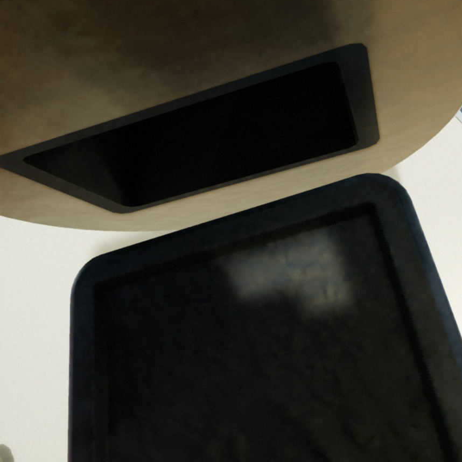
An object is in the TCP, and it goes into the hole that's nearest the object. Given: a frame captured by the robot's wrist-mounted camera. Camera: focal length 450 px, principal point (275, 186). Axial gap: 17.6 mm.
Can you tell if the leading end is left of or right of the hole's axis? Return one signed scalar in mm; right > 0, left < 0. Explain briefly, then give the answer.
Leading end at (255, 239), hole at (208, 151)
Gap along the axis ≈ 17.6 mm
Pushed straight in, it lands at (239, 146)
Its miss has a component of 31.4 px right
Scale that way ≈ 5.56 px/mm
Offset = 31.4 / 5.56 = 5.6 mm
Final answer: 5.6
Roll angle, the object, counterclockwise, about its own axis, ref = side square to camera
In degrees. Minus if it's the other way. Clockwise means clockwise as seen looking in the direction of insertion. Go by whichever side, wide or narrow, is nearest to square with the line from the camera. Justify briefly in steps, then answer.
Across its leading end, its midline runs from (133, 276) to (391, 198)
Square to the camera, that would run from (115, 266) to (388, 213)
So it's rolled about 16° counterclockwise
Final answer: 16
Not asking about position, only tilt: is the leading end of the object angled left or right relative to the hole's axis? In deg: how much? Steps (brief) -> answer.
Leading end at (255, 239)
30 mm back along its center line: (292, 441)
If it were straight, that would be at (288, 439)
The difference has a component of 3.2 px right
At about 7.08 px/mm, that's 3.2 / 7.08 = 0.5 mm
Its tail end leans asin(0.5 / 30) = 1° that way, so its leading end points left
Final answer: Left, 1°
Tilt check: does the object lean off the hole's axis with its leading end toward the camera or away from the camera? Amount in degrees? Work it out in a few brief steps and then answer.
If it were straight, the object would be seen about 76° from end-on
It's seen about 70° from end-on
Its tail end leans 76 - 70 = 6° toward the camera, so its leading end points away from the camera
Final answer: Away, 6°
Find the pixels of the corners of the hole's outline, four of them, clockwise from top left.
(17, 159), (338, 57), (360, 145), (129, 208)
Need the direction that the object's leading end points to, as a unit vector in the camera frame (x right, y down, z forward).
[-0.19, -0.87, 0.45]
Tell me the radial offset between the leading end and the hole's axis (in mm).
5.6 mm
